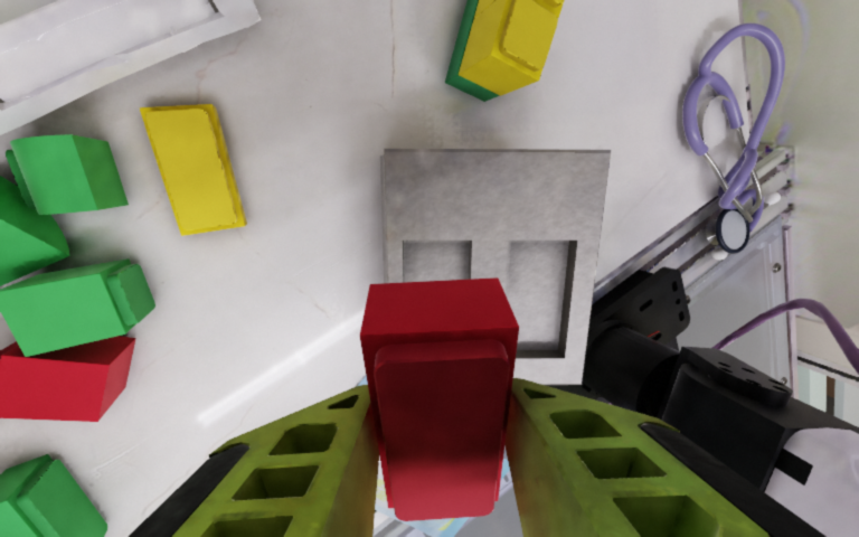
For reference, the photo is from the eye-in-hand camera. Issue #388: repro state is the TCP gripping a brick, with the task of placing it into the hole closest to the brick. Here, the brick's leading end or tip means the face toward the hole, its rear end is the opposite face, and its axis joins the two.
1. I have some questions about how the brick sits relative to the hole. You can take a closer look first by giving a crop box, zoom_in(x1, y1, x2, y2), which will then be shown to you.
zoom_in(240, 17, 760, 537)
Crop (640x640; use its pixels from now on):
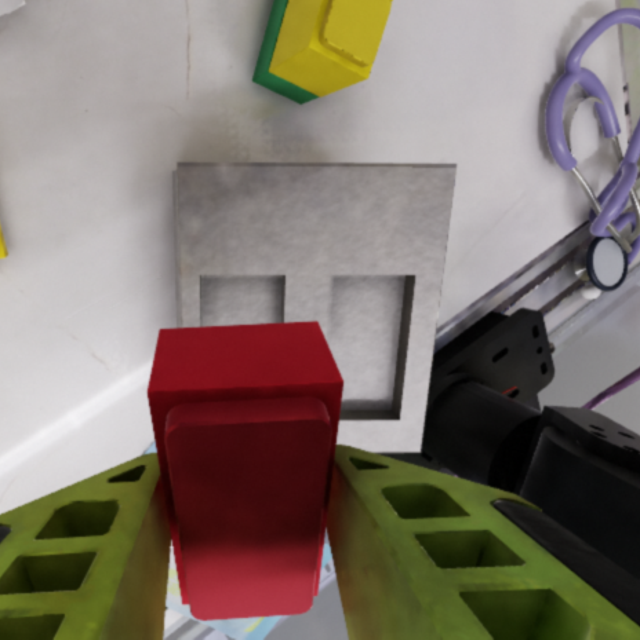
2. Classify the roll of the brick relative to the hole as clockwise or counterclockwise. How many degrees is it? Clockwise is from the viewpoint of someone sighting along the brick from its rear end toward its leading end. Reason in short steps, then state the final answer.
Across its leading end, its midline runs from [174, 444] to [309, 436]
Matched to the hole, that would run from [174, 442] to [309, 438]
So it's rolled about 2° counterclockwise
Answer: counterclockwise, 2 degrees
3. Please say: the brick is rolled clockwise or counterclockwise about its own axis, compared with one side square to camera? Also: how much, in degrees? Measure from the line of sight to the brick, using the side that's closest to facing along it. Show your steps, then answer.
Across its leading end, its midline runs from [174, 444] to [309, 436]
Square to the camera, that would run from [174, 446] to [309, 434]
So it's rolled about 2° clockwise
Answer: clockwise, 2 degrees
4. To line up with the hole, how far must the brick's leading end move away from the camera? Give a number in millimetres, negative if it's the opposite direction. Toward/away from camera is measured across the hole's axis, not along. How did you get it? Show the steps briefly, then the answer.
Leading end at [242, 440], hole at [242, 351]
Gap along the axis ≈ 88.0 mm
Pushed straight in, it lands at [234, 330]
Its miss has a component of 21.2 px toward the camera
Scale that way ≈ 2.16 px/mm
Offset = 21.2 / 2.16 = 9.8 mm
Answer: 9.8
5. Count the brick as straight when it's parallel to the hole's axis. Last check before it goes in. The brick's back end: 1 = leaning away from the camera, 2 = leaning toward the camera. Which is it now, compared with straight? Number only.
1
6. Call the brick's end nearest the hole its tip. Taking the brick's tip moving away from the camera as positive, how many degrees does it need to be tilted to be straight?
15°
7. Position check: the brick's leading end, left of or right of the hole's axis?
left
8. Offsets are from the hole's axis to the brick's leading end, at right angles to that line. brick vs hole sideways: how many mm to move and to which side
2.4 mm, right
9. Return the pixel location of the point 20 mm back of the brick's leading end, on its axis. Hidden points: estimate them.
[248, 517]
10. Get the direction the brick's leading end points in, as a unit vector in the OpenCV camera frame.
[-0.05, -0.49, 0.87]
